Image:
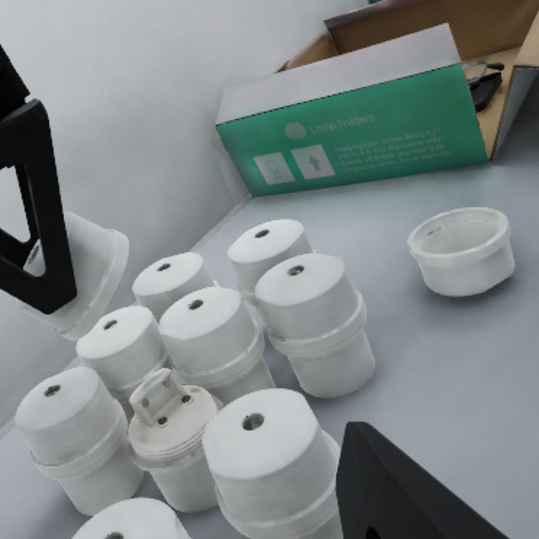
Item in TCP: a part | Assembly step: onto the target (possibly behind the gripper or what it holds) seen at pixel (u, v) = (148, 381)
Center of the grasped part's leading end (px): (97, 286)
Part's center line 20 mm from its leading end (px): (57, 266)
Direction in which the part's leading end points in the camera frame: [0.82, 0.46, 0.33]
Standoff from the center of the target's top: 52.1 mm
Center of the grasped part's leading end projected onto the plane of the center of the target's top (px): (147, 379)
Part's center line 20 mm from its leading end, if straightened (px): (76, 248)
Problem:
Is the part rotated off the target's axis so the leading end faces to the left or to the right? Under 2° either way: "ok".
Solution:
Right
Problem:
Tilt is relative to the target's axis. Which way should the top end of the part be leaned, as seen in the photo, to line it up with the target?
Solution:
Right
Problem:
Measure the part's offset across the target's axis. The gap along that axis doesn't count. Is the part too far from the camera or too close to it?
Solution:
Too far from the camera, by 2.1 mm.
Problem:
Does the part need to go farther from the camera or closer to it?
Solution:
Closer to the camera, by 2.1 mm.
